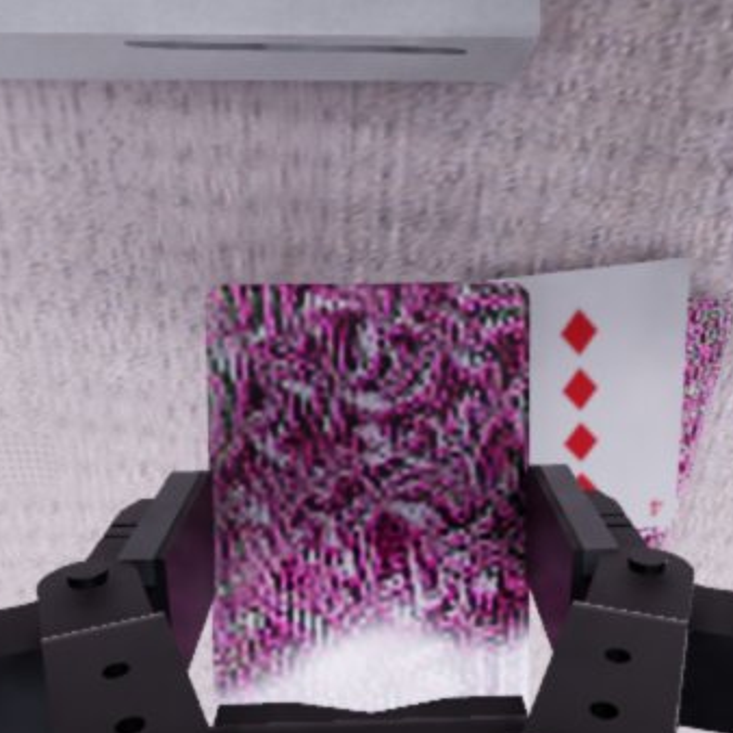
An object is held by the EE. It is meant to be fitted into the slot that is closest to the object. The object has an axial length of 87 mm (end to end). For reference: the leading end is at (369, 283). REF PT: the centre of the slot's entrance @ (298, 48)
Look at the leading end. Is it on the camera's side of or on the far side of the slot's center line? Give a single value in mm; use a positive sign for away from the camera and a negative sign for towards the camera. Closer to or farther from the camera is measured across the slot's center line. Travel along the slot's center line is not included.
-3.6

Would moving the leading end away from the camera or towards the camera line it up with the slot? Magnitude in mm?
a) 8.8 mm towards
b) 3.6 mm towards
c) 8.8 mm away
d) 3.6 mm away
d

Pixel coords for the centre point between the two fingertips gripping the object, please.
(373, 524)

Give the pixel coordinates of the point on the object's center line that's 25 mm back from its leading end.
(371, 425)

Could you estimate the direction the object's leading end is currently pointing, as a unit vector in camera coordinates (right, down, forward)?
[-0.01, -1.00, -0.07]

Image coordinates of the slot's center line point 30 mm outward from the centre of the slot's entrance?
(302, 221)

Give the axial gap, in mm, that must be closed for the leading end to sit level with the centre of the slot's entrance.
41.2 mm

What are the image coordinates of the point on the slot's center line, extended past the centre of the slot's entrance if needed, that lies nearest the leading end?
(303, 285)

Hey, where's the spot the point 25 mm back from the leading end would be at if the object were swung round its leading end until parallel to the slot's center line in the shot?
(371, 425)
